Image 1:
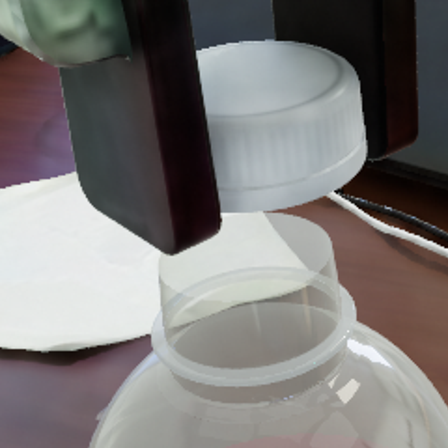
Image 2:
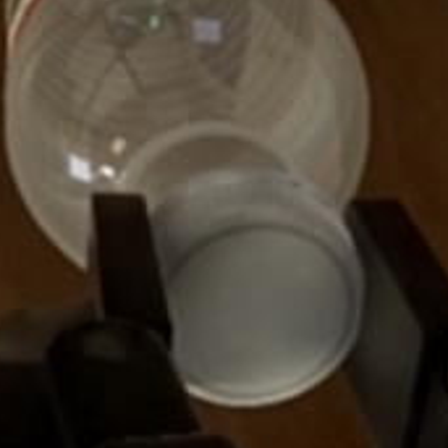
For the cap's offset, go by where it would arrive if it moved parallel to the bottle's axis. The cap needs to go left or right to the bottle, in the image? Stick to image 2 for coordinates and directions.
Left
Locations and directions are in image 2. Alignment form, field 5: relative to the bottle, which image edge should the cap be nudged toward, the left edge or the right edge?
Left edge
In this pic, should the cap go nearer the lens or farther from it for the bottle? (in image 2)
Farther
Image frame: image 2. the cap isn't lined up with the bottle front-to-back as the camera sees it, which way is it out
forward, toward the camera
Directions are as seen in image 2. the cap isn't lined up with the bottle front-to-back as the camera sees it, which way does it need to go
back, away from the camera
